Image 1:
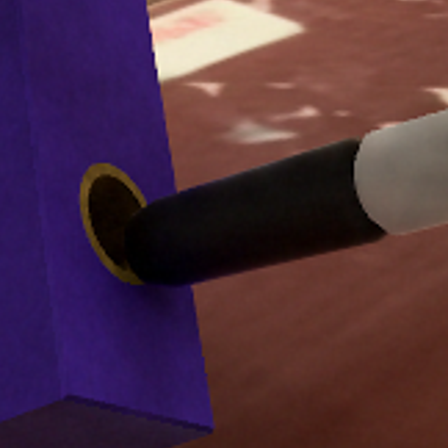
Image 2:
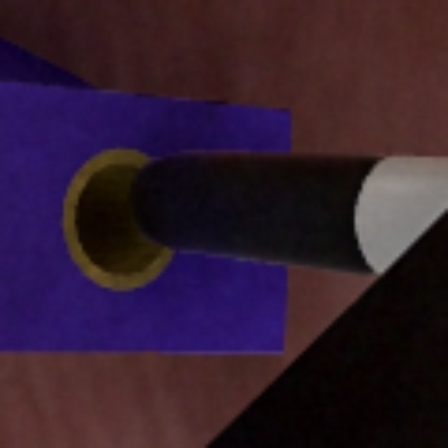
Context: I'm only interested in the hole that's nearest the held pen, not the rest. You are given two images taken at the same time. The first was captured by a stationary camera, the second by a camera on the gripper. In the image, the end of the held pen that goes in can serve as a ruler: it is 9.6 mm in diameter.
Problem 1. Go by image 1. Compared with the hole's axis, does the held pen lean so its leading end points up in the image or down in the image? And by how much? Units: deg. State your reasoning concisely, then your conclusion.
Leading end at (141, 250)
30 mm back along its center line: (394, 181)
If it were straight, that would be at (397, 146)
The difference has a component of 30.0 px down in the image
At about 10.92 px/mm, that's 30.0 / 10.92 = 2.7 mm
Its rear end leans asin(2.7 / 30) = 5° that way, so its leading end points up in the image
Answer: Up, 5°
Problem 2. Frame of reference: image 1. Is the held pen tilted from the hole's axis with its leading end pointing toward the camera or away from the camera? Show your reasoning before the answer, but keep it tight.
If it were straight, the held pen would be seen about 59° from end-on
It's seen about 53° from end-on
Its rear end leans 59 - 53 = 6° toward the camera, so its leading end points away from the camera
Answer: Away
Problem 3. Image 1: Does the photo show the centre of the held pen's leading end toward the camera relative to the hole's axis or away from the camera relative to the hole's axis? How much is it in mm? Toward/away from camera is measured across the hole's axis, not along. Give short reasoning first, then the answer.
Image 1: leading end at (141, 250), hole at (120, 223)
Image 2: leading end at (152, 199), hole at (123, 219)
Let g be the gap along the axis, d the offset away from image 1's camera, and s the offset downward in image 1
s ≈ 3.3 mm
In image 1 it looks 0.9 mm out along the axis: 0.85 g + 0.52 d - 0.01 s = 0.9
In image 2 it looks -1.8 mm across the axis (down is positive): -0.93 d - 0.37 s = -1.8
Solving: g = 0.7 mm, d = 0.6 mm
Answer: Away, 0.6 mm
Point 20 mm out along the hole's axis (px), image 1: (285, 154)
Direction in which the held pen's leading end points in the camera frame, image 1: [-0.78, 0.27, 0.56]
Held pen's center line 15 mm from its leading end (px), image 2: (269, 207)
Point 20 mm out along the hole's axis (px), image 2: (258, 217)
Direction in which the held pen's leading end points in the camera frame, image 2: [-0.62, -0.11, 0.78]
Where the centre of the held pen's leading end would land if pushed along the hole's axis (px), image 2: (148, 199)
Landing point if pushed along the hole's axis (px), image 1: (135, 252)
